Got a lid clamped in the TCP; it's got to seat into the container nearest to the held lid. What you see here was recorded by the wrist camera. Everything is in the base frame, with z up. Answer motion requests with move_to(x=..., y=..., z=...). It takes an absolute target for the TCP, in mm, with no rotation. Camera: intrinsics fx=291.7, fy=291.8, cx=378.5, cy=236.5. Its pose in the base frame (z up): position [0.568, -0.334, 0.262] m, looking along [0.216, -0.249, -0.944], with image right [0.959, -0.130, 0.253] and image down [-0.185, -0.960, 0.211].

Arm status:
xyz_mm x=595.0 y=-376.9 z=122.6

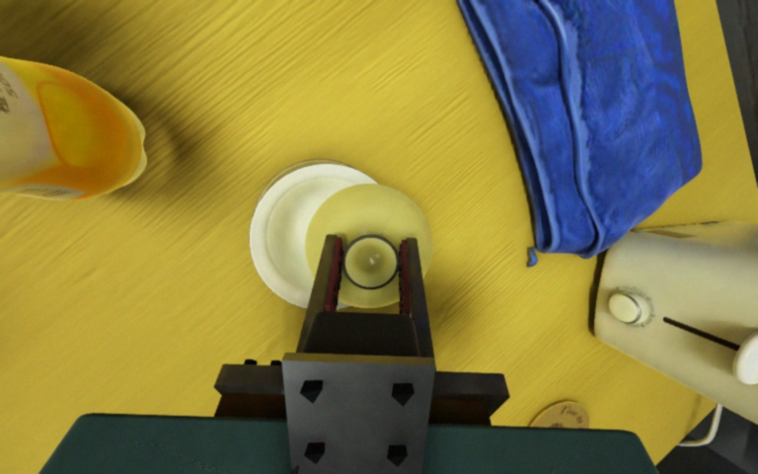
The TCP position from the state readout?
x=595.0 y=-376.9 z=122.6
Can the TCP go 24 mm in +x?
move_to(x=619.0, y=-376.9, z=122.6)
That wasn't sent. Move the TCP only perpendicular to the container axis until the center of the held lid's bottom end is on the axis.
move_to(x=573.9, y=-370.5, z=122.6)
